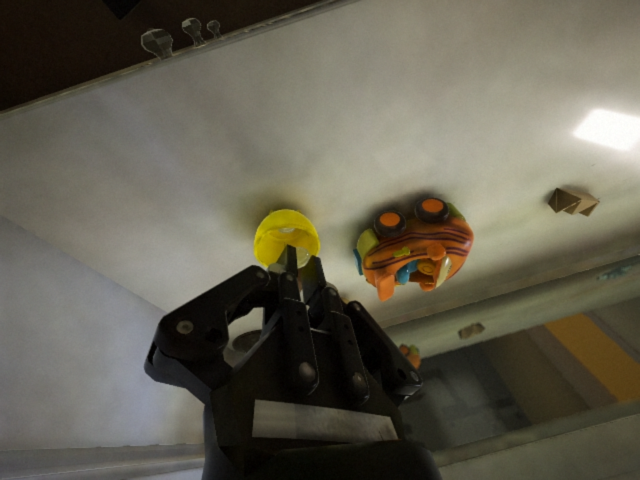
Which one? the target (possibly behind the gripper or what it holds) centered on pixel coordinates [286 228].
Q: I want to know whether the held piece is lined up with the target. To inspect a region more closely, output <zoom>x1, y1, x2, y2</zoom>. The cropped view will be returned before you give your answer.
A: <zoom>250, 210, 350, 310</zoom>
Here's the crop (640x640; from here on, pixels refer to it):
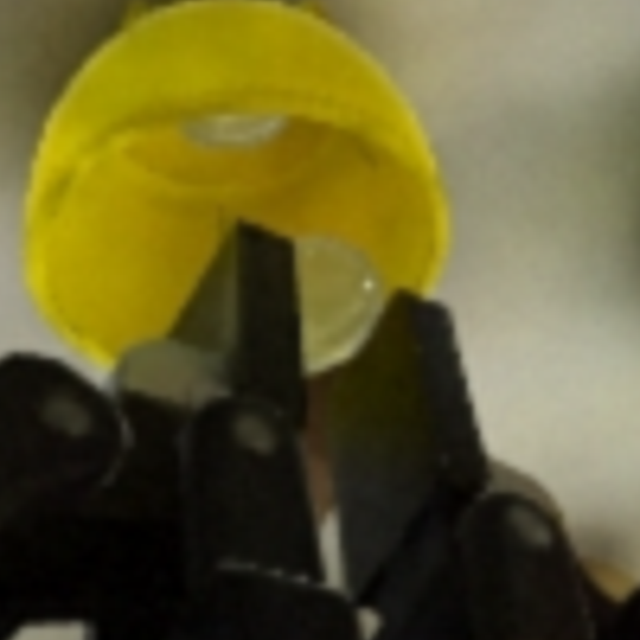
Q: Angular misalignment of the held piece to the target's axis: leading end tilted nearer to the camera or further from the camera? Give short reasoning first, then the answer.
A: Leading end at [306, 294]
10 mm back along its center line: [312, 339]
If it were straight, that would be at [316, 354]
The difference has a component of 12.7 px nearer to the camera
At about 5.01 px/mm, that's 12.7 / 5.01 = 2.5 mm
Its rear end leans asin(2.5 / 10) = 14° that way, so its leading end points further from the camera
Final answer: further
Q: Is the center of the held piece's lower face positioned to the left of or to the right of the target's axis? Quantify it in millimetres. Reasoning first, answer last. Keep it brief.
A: Leading end at [306, 294], target at [235, 117]
Gap along the axis ≈ 36.2 mm
Pushed straight on, it lands at [276, 111]
Its miss has a component of 41.8 px to the right
Scale that way ≈ 6.81 px/mm
Offset = 41.8 / 6.81 = 6.1 mm
Final answer: 6.1 mm right
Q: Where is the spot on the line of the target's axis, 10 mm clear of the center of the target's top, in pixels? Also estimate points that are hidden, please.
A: [241, 163]
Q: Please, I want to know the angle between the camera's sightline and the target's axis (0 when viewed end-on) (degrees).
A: 42
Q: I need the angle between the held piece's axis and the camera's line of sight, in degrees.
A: 35
